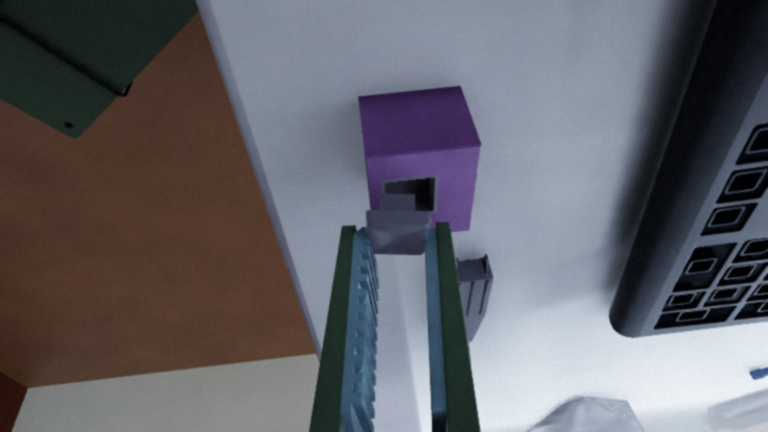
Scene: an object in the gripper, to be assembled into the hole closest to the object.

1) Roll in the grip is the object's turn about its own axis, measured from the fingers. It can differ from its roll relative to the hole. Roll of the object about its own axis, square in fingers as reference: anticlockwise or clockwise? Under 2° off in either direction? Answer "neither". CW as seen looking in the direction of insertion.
clockwise

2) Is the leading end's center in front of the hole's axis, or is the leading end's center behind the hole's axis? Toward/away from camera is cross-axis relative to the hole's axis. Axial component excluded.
in front

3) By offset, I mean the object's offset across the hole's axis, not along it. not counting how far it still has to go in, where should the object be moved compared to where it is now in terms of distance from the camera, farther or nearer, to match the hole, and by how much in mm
farther, 5 mm

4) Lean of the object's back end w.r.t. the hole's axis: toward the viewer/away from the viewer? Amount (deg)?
9° away

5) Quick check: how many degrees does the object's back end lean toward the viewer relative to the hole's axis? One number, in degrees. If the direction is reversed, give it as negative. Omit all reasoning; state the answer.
-9

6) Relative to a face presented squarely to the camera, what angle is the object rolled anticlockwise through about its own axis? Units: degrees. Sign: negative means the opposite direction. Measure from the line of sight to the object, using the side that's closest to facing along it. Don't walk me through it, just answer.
-3

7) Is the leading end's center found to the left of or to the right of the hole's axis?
left

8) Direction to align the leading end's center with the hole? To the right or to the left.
right

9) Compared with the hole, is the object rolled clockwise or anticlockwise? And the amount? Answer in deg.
4° clockwise

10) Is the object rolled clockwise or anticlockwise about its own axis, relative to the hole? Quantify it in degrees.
4° clockwise

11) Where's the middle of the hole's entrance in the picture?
(410, 197)

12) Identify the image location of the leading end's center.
(397, 203)

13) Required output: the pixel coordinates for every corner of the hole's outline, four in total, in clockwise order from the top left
(384, 182), (435, 177), (433, 210), (387, 215)

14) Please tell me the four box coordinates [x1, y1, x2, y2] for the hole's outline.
[384, 177, 435, 215]

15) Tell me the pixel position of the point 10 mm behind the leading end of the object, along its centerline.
(397, 236)

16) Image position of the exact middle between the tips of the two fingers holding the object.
(398, 253)

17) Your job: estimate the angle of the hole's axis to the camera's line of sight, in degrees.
48

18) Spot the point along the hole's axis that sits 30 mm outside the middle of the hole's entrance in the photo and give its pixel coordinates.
(427, 289)

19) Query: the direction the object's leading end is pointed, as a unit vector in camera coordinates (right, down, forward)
[0.01, -0.86, 0.52]

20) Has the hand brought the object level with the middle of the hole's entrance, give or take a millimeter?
no

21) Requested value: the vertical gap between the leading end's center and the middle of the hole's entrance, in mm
6

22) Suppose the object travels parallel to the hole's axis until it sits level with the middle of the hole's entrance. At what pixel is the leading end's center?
(394, 188)

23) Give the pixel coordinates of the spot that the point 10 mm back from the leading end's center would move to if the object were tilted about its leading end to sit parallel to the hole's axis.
(401, 232)
